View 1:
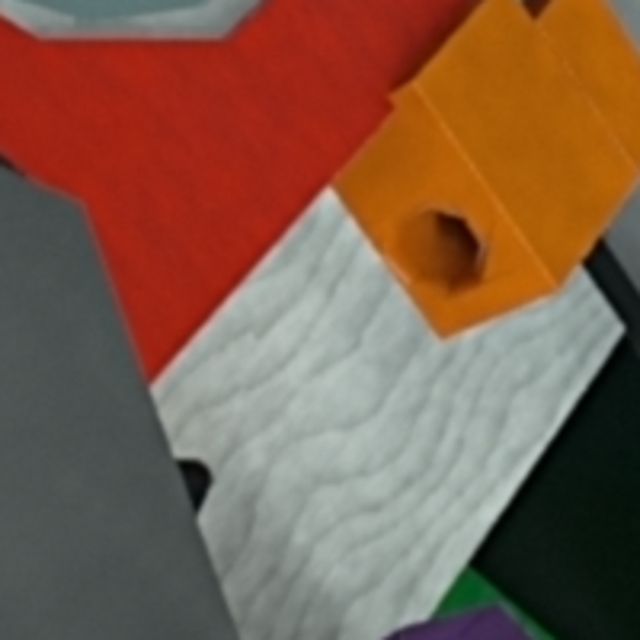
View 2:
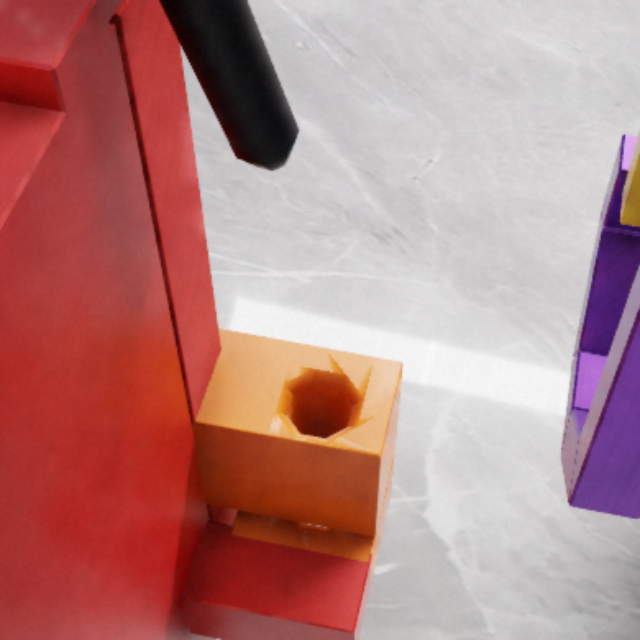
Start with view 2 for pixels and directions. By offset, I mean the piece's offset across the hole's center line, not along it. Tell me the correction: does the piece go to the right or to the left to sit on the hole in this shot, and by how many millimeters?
To the right, 4.3 millimeters
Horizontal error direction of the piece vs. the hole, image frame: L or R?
L
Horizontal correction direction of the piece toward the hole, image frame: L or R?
R
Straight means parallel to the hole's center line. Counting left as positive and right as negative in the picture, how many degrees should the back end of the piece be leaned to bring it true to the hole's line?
-14°
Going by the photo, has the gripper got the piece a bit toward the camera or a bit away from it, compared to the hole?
A bit away from the camera, 1.0 mm.
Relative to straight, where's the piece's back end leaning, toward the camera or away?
It's leaning toward the camera.
